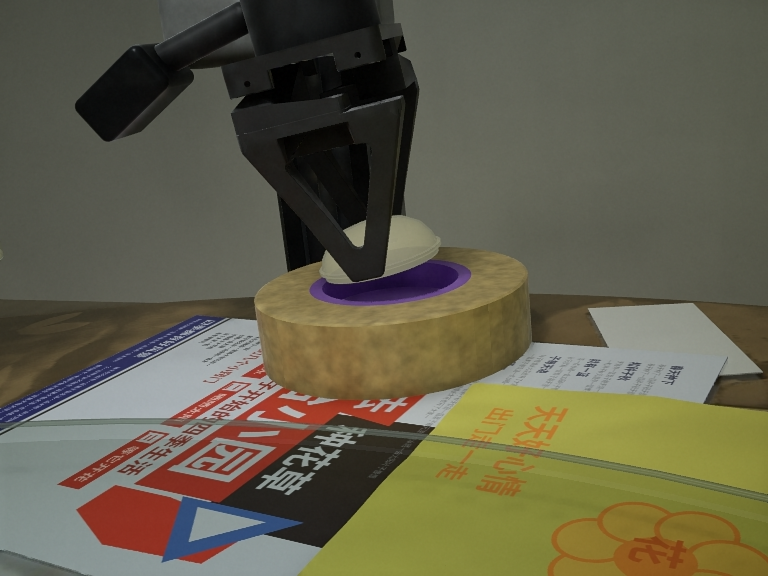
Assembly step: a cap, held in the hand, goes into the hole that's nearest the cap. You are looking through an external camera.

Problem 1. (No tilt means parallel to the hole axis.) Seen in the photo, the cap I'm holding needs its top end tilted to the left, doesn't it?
No
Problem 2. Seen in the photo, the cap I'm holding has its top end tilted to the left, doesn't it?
Yes
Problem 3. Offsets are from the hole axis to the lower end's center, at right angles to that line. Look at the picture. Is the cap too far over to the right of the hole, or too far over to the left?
left
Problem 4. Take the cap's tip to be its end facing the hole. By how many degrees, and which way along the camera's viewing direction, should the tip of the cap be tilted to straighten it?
1.8° away from the camera
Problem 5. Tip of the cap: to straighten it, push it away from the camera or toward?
Away
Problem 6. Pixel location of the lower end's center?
[382, 263]
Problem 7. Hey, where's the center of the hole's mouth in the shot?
[390, 280]
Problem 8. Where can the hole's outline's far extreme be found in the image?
[388, 263]
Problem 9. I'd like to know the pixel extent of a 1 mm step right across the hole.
2.2
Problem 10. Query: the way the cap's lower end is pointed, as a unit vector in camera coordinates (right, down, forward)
[0.25, 0.94, 0.24]
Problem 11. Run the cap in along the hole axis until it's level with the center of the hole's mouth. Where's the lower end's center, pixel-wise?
[383, 279]
